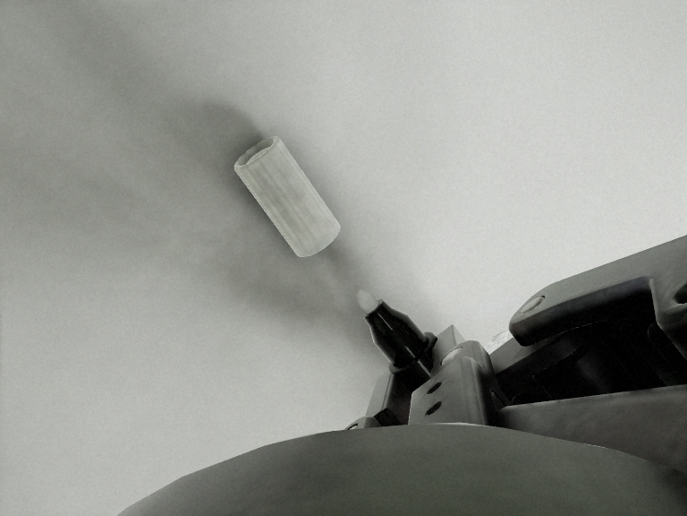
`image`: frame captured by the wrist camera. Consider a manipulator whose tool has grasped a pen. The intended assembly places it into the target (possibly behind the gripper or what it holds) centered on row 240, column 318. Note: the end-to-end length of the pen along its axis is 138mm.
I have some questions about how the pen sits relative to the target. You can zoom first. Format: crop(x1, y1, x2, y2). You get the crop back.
crop(240, 150, 480, 390)
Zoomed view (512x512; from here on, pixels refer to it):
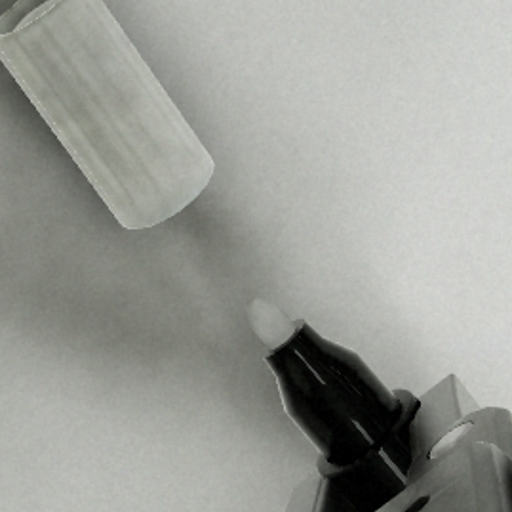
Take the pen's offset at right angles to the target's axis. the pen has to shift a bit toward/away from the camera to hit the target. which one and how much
away, 9.9 mm
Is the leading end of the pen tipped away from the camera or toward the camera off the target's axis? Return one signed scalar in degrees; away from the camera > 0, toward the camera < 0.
15
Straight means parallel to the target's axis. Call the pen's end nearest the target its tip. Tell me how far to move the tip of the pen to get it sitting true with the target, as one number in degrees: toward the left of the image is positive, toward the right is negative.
-5°
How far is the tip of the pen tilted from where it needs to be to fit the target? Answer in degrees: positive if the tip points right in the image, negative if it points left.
-5°
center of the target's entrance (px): [167, 192]
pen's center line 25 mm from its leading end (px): [383, 453]
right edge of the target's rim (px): [207, 164]
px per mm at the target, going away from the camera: 3.3
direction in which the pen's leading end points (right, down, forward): [-0.64, -0.74, -0.18]
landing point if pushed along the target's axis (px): [192, 218]
